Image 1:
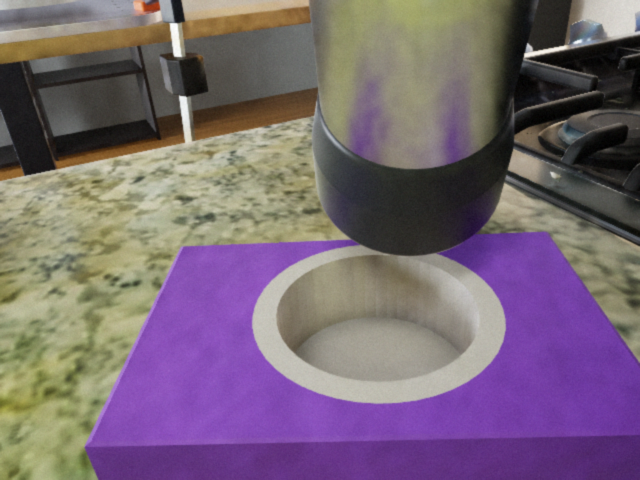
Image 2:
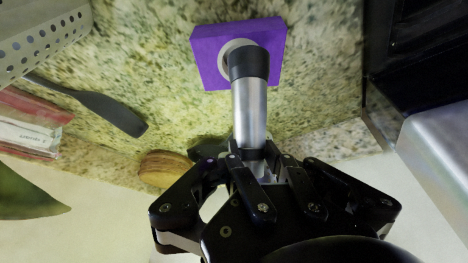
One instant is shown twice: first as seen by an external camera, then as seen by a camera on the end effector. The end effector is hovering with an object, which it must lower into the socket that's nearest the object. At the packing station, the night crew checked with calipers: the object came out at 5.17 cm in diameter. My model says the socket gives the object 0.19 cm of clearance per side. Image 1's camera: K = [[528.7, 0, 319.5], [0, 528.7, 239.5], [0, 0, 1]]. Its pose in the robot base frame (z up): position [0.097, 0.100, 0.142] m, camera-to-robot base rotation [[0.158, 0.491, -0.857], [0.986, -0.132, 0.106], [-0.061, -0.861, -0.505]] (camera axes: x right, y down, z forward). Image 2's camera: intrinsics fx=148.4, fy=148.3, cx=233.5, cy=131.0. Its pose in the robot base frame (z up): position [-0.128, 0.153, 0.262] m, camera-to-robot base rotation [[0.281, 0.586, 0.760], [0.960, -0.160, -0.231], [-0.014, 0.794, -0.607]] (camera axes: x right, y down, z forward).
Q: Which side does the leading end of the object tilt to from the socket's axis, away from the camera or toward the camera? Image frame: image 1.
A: away
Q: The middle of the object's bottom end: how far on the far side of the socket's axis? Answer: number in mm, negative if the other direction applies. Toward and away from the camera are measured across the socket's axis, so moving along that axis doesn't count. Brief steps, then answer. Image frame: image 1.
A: Image 1: leading end at (407, 177), socket at (375, 308)
Image 2: leading end at (248, 58), socket at (240, 63)
Let g be the gap along the axis, d the offset away from image 1's camera, and s the offset to the right in image 1
s ≈ 8.5 mm
In image 1 it looks 37.0 mm out along the axis: 0.79 g + 0.61 d - 0.02 s = 37.0
In image 2 it looks -5.6 mm out along the axis: 0.47 g - 0.88 d + 0.05 s = -5.6
Solving: g = 29.6 mm, d = 22.6 mm
Final answer: 22.6
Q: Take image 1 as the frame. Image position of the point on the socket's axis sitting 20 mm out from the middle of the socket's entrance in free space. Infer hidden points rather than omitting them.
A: (375, 246)
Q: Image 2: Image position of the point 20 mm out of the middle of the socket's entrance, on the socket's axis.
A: (240, 71)
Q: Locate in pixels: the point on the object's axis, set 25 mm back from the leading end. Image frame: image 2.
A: (248, 77)
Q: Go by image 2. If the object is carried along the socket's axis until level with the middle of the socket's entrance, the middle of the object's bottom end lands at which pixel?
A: (247, 47)
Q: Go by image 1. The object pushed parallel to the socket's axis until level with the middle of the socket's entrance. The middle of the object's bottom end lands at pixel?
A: (405, 264)
